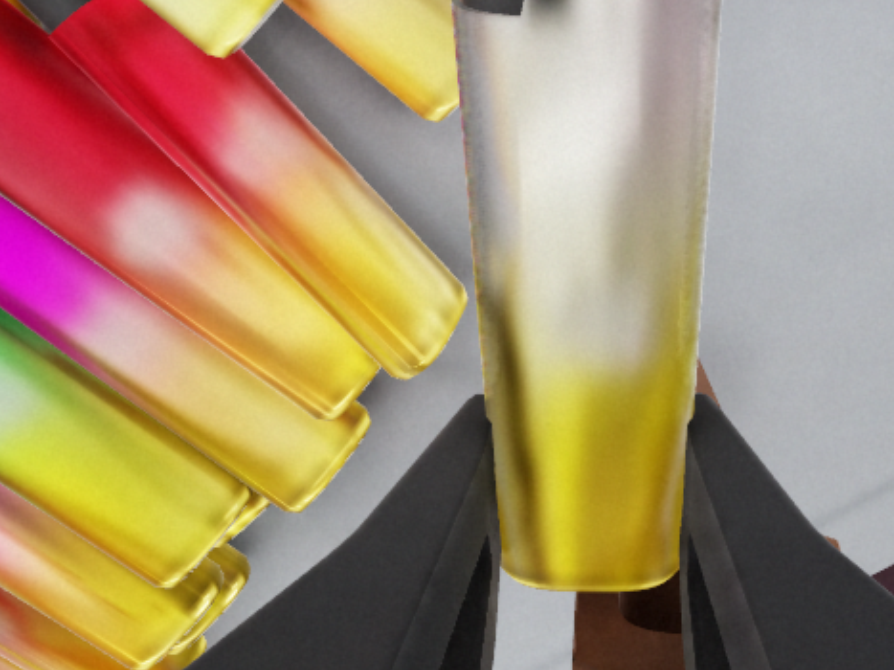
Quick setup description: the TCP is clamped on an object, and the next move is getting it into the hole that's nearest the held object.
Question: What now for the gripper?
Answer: Tilt the object's tail end 12 degrees to the far side, pivoting on its leading end. Move the object 14.5 mm right and 0.7 mm to the far side. Then push it straight in.
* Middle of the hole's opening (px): [715, 595]
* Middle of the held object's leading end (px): [591, 559]
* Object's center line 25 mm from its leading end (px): [590, 403]
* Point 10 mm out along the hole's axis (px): [718, 525]
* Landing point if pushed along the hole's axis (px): [591, 596]
